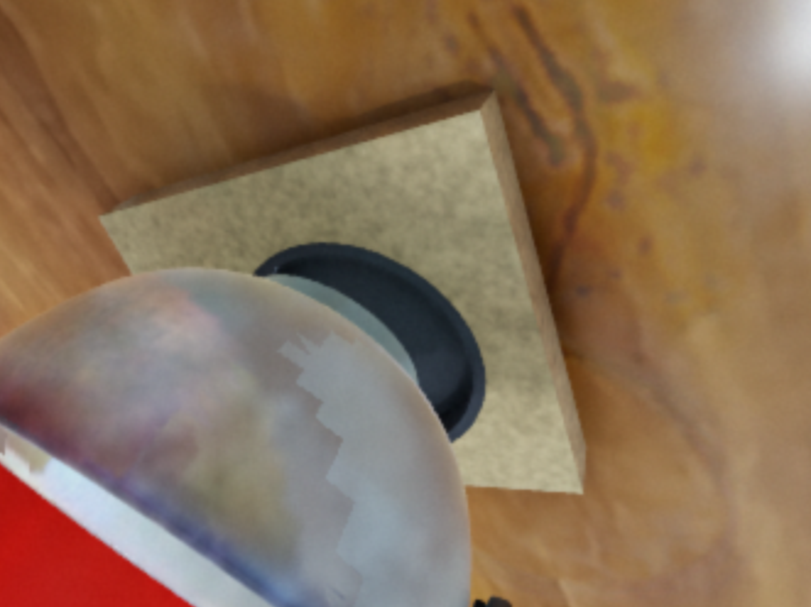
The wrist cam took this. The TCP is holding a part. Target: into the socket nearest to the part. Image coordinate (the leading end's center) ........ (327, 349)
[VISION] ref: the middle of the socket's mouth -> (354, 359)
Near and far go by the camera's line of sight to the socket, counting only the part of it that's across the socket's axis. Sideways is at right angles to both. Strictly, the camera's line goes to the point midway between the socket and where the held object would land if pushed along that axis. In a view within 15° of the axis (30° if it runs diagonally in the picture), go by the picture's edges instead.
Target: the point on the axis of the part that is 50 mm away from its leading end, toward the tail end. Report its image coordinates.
(214, 516)

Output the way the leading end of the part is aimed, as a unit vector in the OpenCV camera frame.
[0.47, -0.65, 0.60]

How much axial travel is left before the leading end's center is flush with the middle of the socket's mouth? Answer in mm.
27 mm

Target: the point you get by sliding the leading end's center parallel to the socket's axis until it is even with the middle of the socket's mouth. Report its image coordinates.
(363, 295)

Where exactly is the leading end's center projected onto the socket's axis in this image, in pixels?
(320, 415)

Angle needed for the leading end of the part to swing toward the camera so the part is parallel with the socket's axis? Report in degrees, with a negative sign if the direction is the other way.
-14

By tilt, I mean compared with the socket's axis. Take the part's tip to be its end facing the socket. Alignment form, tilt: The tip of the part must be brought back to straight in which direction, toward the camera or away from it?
The tip must be brought back 14° away from the camera.

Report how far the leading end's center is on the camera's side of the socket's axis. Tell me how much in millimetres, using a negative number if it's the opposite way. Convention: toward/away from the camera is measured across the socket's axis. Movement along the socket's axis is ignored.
27

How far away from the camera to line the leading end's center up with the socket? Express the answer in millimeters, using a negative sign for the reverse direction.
27

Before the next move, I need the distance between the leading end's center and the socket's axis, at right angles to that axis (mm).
28 mm
